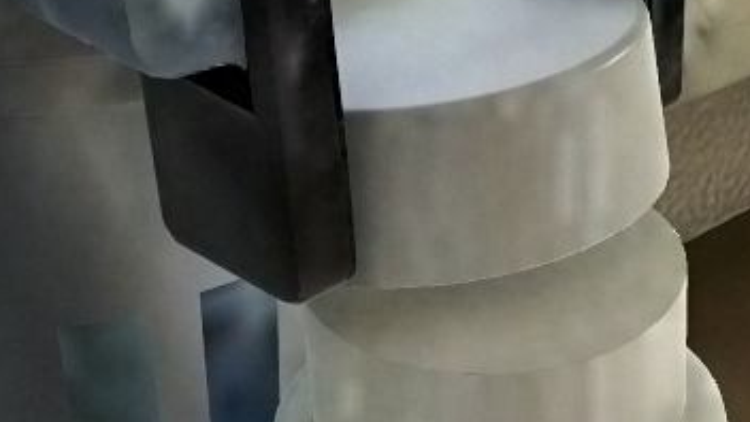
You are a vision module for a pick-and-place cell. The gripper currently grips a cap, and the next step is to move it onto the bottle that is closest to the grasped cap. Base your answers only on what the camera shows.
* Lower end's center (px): (456, 190)
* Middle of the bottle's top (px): (495, 259)
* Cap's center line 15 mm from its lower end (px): (433, 60)
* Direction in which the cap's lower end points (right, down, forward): [0.07, 0.90, 0.43]
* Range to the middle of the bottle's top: 19.9 cm
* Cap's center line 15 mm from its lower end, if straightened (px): (451, 66)
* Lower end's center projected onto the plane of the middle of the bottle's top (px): (459, 239)
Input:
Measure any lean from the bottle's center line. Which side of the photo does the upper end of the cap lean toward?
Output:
The left.
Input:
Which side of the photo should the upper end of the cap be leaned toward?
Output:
The right.
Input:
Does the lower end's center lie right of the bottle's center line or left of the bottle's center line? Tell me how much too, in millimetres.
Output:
Left, 3.8 mm
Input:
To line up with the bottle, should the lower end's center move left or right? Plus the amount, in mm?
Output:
Right, 3.8 mm
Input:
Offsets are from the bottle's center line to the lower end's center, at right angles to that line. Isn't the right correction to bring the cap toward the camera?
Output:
Yes
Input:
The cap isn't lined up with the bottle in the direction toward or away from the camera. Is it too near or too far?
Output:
Too far
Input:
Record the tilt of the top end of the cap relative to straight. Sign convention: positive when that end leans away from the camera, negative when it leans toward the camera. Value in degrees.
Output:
7°
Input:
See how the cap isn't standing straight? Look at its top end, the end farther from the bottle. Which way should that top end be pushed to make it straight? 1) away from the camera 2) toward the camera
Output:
2
